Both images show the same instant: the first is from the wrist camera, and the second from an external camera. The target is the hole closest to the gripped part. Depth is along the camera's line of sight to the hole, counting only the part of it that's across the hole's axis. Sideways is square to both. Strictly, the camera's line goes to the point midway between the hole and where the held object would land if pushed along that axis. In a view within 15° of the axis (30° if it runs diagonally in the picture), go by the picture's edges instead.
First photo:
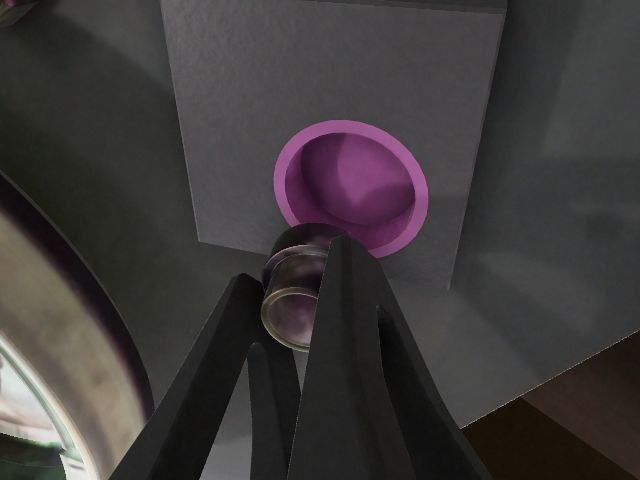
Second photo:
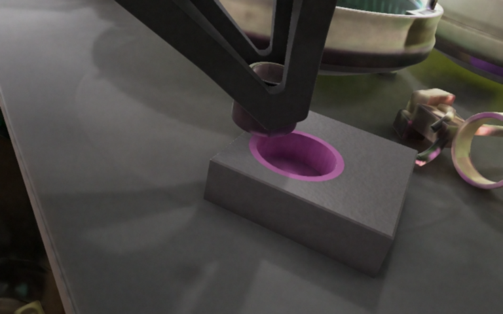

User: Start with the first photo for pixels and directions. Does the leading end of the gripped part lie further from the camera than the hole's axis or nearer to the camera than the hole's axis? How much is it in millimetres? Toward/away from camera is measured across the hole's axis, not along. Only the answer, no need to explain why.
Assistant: further, 17 mm
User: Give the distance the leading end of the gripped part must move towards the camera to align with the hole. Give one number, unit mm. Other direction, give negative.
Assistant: +17
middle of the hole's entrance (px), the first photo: [347, 195]
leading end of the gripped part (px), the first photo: [322, 265]
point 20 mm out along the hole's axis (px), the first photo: [322, 247]
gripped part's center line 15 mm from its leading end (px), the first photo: [307, 308]
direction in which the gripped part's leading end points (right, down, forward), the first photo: [0.21, -0.57, 0.80]
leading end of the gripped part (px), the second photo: [263, 119]
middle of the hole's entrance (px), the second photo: [296, 152]
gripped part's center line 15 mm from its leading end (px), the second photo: [271, 83]
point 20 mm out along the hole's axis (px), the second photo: [311, 102]
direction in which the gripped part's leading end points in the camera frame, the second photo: [-0.16, 0.80, 0.58]
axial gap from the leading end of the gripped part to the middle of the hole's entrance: 5 mm
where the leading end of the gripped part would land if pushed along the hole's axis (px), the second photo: [260, 132]
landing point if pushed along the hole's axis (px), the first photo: [328, 251]
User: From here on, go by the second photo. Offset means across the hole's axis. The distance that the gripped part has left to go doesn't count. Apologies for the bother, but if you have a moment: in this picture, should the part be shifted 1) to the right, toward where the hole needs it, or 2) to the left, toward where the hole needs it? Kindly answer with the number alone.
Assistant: 1
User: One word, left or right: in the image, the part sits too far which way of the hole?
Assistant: left
